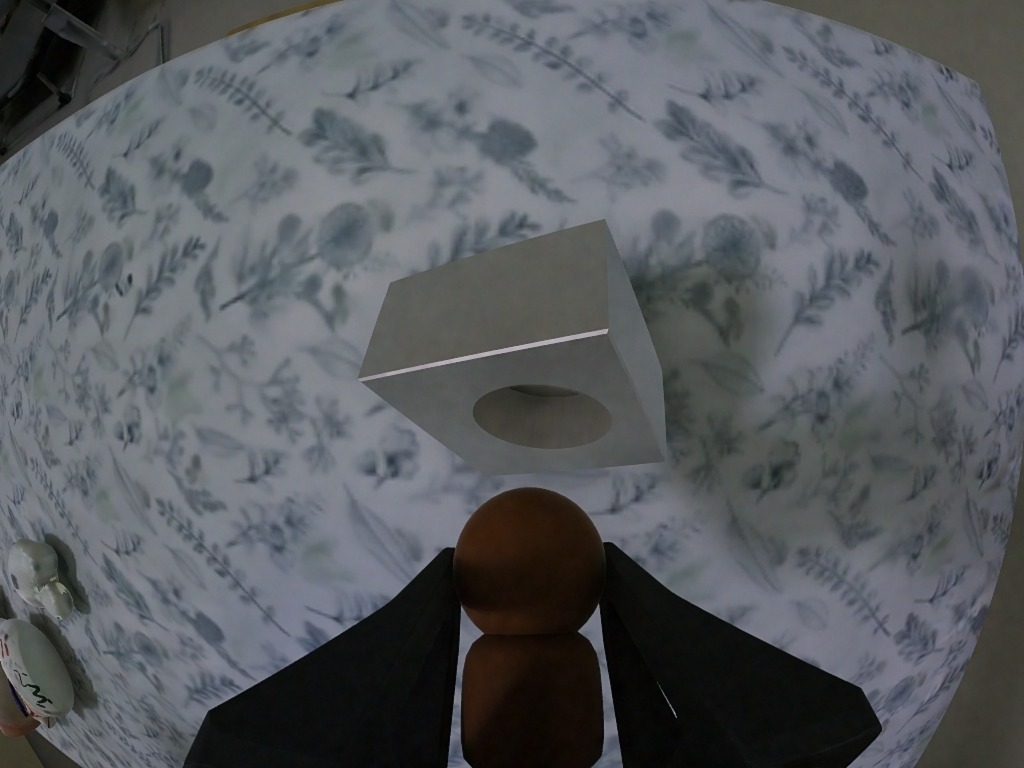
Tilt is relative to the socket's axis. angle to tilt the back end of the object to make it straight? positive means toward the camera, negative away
+1.8°
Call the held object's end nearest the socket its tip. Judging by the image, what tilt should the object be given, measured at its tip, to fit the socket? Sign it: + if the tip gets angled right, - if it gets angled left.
7.0°
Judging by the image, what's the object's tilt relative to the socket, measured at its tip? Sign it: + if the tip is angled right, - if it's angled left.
-7.0°
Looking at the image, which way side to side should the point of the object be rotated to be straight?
Right
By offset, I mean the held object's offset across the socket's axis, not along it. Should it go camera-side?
Yes.
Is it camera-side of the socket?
No.
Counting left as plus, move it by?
-2.0 mm
